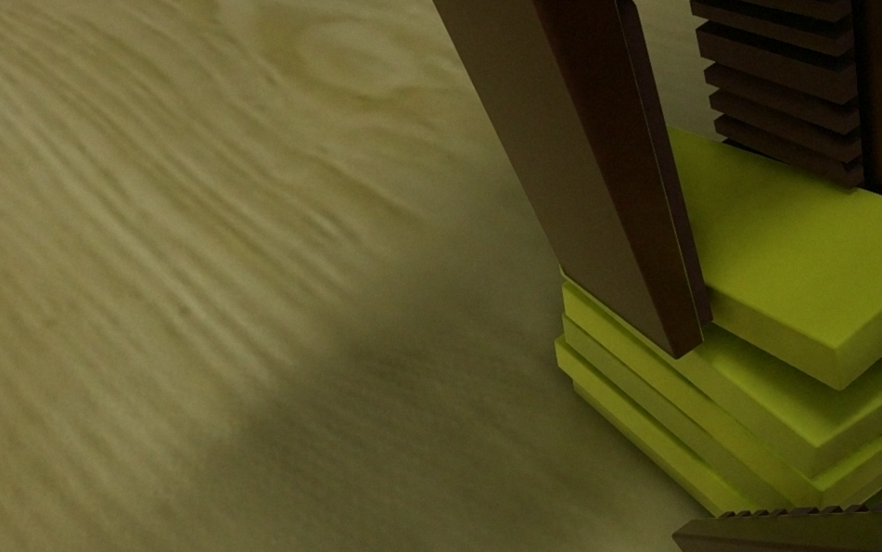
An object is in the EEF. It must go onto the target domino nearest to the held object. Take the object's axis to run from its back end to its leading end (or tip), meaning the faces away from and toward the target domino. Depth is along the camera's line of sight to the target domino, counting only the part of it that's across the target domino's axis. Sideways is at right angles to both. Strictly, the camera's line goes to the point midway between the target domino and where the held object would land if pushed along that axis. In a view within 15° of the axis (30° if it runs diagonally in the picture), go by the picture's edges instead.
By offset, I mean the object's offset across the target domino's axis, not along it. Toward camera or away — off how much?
0.8 mm away from the camera.
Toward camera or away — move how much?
0.8 mm toward the camera.
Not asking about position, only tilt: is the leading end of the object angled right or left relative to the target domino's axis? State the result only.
right
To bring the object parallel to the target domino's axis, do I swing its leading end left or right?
left
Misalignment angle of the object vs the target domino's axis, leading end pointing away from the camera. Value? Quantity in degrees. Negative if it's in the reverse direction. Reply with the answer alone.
-1
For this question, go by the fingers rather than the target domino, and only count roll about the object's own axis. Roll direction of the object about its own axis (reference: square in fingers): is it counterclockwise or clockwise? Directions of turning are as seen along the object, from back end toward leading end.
counterclockwise
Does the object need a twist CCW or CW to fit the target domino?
It needs a 4° twist CW.
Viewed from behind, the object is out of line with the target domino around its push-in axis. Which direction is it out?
Counterclockwise
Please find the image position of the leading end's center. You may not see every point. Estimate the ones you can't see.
(728, 251)
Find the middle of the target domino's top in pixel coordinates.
(727, 289)
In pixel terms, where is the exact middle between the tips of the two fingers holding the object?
(720, 234)
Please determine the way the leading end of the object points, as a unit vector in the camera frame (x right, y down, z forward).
[0.46, 0.67, 0.58]
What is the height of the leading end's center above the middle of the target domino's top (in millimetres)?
6.3 mm
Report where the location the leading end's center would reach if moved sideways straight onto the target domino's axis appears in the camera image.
(729, 256)
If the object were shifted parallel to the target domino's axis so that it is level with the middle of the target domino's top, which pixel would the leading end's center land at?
(727, 285)
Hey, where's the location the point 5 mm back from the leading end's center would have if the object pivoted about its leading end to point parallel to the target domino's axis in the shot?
(730, 223)
